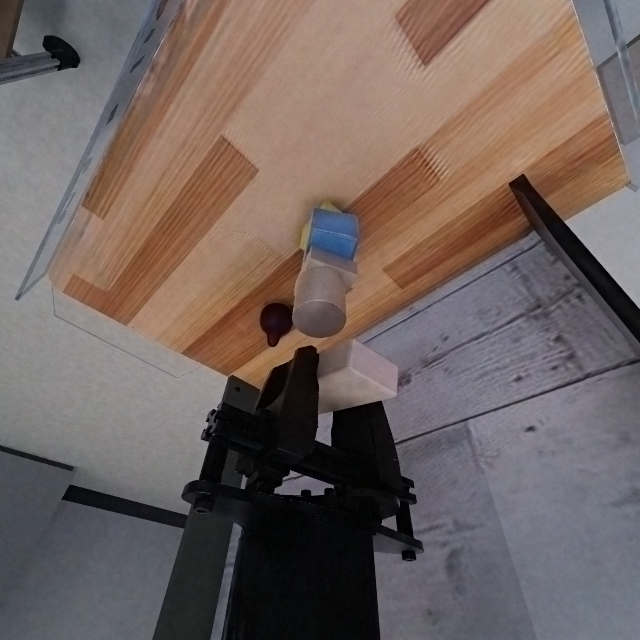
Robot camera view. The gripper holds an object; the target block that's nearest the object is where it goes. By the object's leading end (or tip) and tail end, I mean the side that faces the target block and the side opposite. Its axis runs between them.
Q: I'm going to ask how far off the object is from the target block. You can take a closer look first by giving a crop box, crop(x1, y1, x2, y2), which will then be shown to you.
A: crop(240, 260, 440, 460)
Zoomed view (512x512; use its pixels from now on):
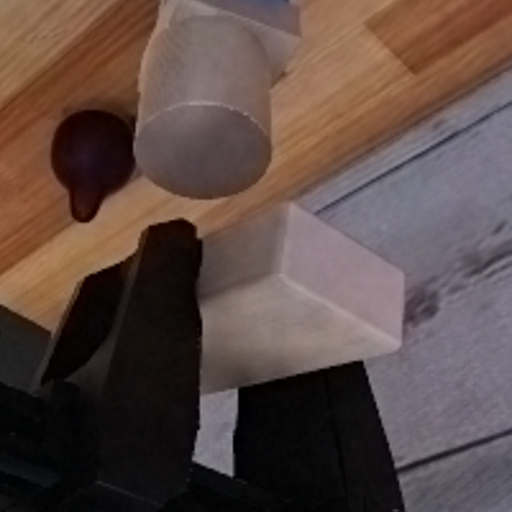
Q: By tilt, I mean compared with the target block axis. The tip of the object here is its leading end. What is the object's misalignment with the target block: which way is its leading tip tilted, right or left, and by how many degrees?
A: Right, 8 degrees
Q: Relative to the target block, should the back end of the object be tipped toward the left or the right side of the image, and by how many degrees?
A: Toward the right side, 8 degrees
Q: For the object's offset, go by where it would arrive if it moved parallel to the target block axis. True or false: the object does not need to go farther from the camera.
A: True
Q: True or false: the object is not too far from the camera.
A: False
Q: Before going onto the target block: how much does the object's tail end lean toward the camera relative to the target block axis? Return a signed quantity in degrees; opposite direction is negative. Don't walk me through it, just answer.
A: -11
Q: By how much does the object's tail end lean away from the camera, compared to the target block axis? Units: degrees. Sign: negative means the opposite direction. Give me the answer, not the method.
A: 11
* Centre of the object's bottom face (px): (232, 277)
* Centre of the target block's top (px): (202, 155)
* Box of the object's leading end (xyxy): [85, 192, 409, 337]
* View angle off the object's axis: 64°
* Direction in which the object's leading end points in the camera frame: [0.18, -0.81, 0.56]
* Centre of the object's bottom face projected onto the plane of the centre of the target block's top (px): (233, 174)
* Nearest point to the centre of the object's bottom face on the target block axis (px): (197, 258)
